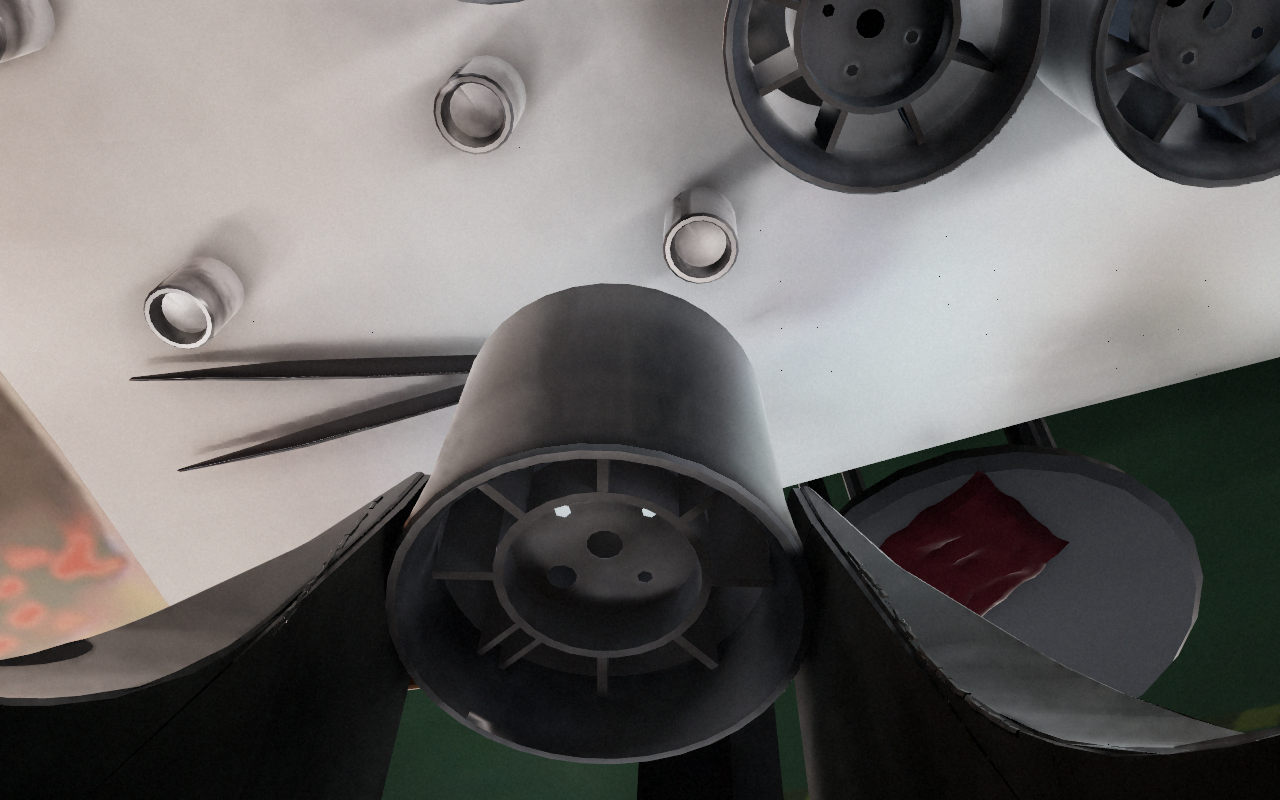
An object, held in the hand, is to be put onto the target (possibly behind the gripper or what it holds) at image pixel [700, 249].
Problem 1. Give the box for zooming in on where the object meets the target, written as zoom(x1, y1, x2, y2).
zoom(120, 70, 850, 800)
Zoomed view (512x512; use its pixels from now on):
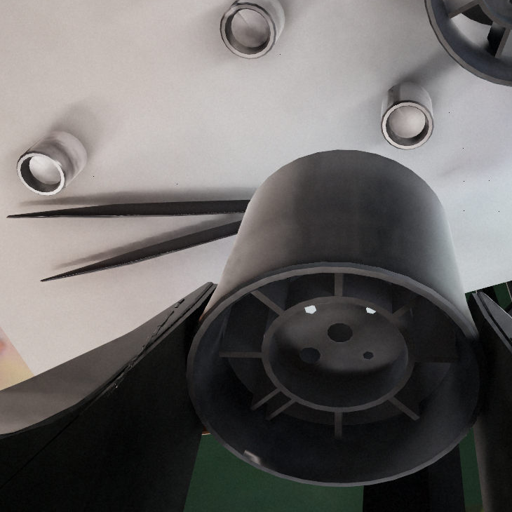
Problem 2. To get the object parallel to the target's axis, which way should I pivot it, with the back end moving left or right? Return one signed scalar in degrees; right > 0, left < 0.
-1.8
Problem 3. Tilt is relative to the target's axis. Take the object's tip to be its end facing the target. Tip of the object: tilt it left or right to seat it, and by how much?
Right by 1.8°
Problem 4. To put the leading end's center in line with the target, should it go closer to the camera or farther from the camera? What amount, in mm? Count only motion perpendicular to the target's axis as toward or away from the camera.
4.8 mm closer
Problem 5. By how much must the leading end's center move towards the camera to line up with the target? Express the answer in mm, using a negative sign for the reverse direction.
4.8
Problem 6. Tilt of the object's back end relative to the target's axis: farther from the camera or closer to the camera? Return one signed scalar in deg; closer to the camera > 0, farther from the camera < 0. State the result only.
-0.7
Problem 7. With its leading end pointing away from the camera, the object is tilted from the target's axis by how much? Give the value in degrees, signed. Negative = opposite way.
-0.7
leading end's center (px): (346, 244)
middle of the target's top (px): (407, 125)
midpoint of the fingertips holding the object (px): (343, 281)
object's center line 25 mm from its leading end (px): (341, 306)
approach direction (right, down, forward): [0.04, -0.51, 0.86]
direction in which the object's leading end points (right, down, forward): [0.01, -0.52, 0.85]
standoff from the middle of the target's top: 68.6 mm
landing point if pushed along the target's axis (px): (360, 136)
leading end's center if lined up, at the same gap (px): (409, 231)
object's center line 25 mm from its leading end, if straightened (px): (338, 304)
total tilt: 1.9°
